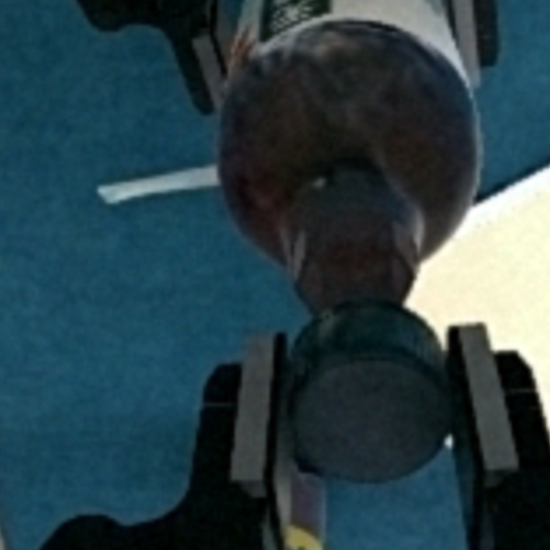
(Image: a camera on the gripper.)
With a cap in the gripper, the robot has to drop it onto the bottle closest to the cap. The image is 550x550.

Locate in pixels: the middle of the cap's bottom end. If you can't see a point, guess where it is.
(367,366)
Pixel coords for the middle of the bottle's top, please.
(354,284)
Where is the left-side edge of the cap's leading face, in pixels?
(288,370)
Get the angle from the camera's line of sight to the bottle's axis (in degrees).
38
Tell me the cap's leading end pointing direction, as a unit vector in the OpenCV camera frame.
[-0.05, -0.32, 0.95]
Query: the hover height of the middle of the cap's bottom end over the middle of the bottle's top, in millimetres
15.3
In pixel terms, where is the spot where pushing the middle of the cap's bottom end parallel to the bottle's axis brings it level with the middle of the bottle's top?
(364,315)
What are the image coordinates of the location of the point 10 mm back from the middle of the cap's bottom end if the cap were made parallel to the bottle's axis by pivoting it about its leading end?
(369,402)
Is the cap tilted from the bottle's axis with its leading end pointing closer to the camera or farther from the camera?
Farther
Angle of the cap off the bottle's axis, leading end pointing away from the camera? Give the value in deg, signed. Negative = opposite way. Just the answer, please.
10
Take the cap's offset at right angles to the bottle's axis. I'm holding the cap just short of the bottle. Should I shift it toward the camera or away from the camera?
I should shift it toward the camera.
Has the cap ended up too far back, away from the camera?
Yes
